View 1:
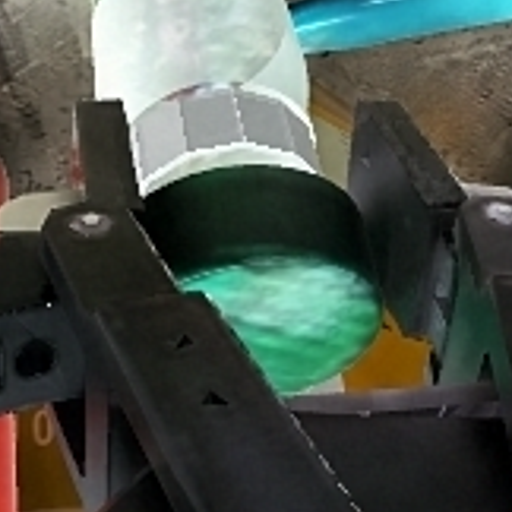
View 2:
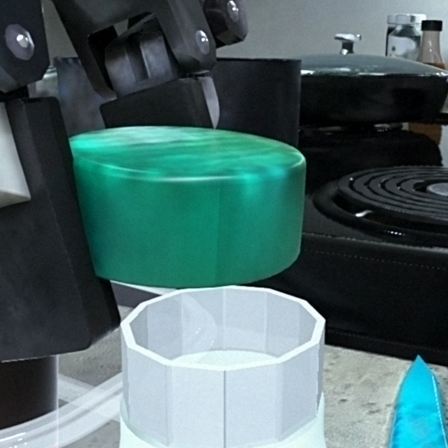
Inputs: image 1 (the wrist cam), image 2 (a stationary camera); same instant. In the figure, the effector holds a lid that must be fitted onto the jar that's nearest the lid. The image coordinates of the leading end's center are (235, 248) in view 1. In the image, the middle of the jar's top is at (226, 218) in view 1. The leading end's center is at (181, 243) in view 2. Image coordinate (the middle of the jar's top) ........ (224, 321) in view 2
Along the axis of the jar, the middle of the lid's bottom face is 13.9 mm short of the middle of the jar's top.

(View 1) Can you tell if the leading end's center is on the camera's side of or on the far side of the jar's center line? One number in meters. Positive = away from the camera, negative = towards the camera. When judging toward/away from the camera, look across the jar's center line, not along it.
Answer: -0.008

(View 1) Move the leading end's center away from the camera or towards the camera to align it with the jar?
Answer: Away

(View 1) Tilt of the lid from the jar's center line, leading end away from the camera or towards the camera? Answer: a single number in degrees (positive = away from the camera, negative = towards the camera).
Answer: -4

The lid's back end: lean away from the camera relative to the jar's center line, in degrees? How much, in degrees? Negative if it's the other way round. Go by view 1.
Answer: 4

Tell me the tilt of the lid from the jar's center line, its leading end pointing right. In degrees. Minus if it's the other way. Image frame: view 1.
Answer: 1

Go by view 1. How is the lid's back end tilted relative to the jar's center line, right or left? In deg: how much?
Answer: 1° left
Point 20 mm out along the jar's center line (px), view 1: (243, 308)
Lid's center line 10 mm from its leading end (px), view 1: (244, 299)
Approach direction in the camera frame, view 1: [-0.07, -0.60, 0.80]
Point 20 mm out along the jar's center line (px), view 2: (224, 213)
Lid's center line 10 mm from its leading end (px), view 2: (184, 189)
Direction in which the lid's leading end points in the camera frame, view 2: [-0.08, 0.97, 0.23]
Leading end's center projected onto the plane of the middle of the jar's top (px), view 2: (182, 317)
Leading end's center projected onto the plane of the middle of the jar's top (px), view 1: (223, 187)
